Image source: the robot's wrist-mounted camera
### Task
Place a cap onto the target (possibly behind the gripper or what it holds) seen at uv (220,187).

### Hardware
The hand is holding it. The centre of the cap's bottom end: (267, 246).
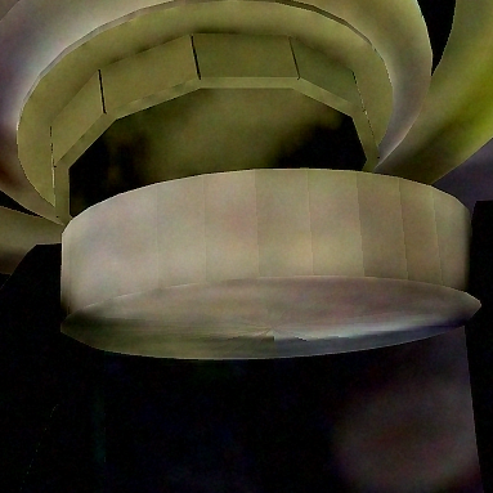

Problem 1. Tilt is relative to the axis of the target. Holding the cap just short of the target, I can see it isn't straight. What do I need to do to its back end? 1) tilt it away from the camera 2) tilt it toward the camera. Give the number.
2
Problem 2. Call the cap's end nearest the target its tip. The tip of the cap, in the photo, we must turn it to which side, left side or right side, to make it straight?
left
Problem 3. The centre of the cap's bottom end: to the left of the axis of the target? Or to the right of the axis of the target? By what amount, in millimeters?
Right, 4 mm
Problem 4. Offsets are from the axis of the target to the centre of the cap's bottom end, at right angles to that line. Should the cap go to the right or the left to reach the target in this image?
The left
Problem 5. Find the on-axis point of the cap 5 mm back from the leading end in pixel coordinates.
(269, 294)
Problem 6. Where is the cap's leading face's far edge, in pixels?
(278, 291)
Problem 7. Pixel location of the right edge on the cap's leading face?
(467, 235)
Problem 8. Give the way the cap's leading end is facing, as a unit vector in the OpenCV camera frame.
[-0.05, -0.97, 0.25]
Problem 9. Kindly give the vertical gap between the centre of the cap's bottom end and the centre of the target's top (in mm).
8 mm
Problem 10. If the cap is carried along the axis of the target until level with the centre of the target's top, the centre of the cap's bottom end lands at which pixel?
(253, 181)
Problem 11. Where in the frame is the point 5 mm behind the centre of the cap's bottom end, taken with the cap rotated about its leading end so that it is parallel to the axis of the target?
(277, 290)
